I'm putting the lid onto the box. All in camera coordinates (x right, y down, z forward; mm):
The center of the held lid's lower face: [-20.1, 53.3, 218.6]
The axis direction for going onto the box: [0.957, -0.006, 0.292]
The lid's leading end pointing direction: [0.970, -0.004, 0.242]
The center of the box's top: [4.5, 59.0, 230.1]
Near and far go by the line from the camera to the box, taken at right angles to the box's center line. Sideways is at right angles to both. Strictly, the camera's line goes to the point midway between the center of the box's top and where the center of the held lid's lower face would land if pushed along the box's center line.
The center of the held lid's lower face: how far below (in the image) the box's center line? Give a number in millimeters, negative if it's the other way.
-4.7

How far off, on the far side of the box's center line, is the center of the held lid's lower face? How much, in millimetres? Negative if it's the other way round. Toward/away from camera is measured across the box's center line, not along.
-5.2

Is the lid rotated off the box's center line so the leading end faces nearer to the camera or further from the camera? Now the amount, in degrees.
Nearer, 3°

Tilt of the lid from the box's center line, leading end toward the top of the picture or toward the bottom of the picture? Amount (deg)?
Down, 1°
